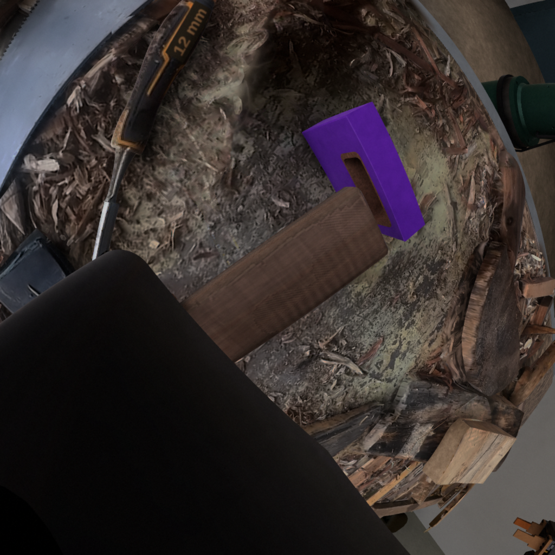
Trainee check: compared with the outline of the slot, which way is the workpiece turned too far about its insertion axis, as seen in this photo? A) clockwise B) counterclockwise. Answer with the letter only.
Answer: B
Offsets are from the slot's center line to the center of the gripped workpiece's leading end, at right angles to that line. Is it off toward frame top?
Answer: No
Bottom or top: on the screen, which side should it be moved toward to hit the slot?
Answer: top
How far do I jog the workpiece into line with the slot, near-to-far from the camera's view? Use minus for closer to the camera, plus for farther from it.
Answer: +18.3 mm
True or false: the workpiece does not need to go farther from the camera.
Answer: False
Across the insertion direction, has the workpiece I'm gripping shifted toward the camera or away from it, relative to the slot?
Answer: It has shifted toward the camera.
